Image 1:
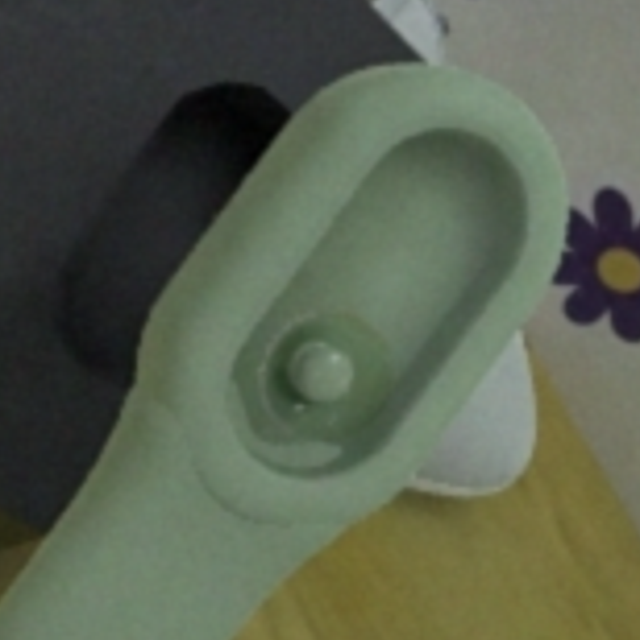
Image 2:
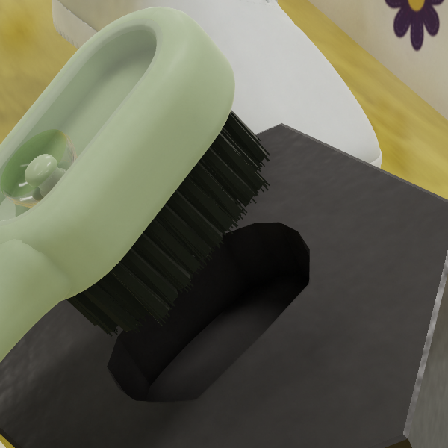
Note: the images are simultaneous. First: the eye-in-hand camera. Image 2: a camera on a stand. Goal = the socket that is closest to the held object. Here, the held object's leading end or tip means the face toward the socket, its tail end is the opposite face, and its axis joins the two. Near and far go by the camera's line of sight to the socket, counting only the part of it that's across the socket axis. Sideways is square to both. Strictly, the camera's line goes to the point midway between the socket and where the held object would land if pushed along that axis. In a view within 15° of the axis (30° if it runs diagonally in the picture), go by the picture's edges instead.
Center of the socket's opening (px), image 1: (191, 236)
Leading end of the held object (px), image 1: (292, 260)
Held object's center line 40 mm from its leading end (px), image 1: (378, 306)
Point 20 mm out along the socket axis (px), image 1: (246, 246)
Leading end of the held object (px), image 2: (183, 236)
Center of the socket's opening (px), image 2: (211, 309)
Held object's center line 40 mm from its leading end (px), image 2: (69, 122)
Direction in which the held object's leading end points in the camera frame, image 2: [0.58, 0.56, 0.59]
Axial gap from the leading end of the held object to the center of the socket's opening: 27.7 mm
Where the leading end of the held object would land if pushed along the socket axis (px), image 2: (226, 313)
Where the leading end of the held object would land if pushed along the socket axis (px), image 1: (213, 245)
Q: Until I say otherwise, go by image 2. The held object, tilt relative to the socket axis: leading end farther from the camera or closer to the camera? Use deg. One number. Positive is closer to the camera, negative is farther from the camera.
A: 5
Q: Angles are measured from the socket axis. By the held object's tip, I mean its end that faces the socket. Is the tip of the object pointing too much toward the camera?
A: Yes
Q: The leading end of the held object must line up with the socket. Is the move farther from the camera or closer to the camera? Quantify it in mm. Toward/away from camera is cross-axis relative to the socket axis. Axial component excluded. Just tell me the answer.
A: Farther, 3.6 mm
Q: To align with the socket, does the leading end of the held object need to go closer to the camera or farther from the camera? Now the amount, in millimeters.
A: Farther, 3.6 mm
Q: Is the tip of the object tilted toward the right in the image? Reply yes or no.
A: yes
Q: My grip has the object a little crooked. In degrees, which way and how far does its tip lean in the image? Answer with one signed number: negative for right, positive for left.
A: -13°
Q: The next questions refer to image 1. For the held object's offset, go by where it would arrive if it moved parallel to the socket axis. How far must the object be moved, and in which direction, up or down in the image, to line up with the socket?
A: 0.8 mm up
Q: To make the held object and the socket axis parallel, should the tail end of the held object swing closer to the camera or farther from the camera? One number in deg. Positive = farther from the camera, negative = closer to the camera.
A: 13
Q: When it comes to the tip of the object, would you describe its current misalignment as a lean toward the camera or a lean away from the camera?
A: Away
